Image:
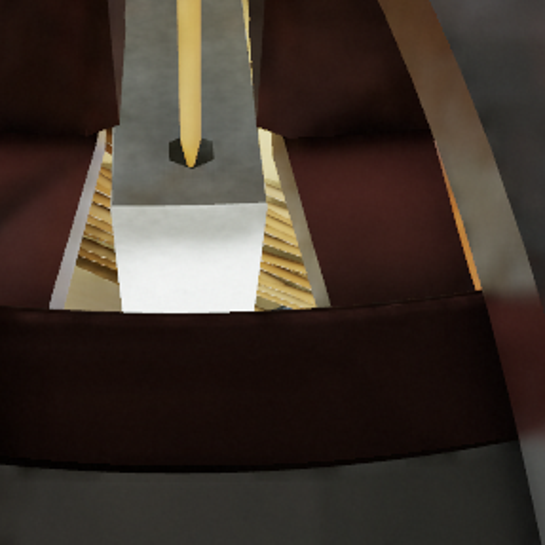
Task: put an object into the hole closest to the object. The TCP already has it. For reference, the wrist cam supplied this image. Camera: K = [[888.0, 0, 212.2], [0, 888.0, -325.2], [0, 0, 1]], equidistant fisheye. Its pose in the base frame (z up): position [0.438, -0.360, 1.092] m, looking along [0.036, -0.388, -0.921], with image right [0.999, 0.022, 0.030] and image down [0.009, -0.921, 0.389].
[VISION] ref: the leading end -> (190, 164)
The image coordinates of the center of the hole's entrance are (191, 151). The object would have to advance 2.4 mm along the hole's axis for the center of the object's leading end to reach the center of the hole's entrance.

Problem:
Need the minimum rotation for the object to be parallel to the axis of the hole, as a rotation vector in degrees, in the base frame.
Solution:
[0, 0, -1]

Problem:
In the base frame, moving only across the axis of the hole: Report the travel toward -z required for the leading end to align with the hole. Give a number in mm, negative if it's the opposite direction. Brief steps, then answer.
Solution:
Move to the right ≈ 0.0 mm, along [1.00, 0.00, 0.02]
Move further from the camera ≈ 5.0 mm, along [0.02, 0.00, -1.00]
z: 0.0 × 0.02 + 5.0 × -1.0 = -5.0 mm
So: +5.0

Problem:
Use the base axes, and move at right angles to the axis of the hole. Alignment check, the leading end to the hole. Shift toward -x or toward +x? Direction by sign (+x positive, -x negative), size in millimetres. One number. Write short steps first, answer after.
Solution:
Move to the right ≈ 0.0 mm, along [1.00, 0.00, 0.02]
Move further from the camera ≈ 5.0 mm, along [0.02, 0.00, -1.00]
x: 0.0 × 1.0 + 5.0 × 0.02 = 0.1 mm
So: +0.1

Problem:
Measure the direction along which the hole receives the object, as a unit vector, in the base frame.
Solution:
[0.00, -1.00, 0.00]

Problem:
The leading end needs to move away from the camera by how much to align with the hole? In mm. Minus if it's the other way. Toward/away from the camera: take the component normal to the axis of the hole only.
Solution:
+5.0

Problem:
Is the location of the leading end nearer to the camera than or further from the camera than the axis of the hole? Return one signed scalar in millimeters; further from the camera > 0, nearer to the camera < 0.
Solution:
-5.0

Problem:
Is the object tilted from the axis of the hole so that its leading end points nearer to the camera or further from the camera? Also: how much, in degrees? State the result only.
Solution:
0°
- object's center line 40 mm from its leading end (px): (189, 20)
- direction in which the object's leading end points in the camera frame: [-0.01, 0.92, 0.38]
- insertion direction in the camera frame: [-0.02, 0.92, 0.39]
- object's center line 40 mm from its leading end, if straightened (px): (192, 22)
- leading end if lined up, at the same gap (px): (191, 144)
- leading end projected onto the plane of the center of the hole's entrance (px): (190, 170)
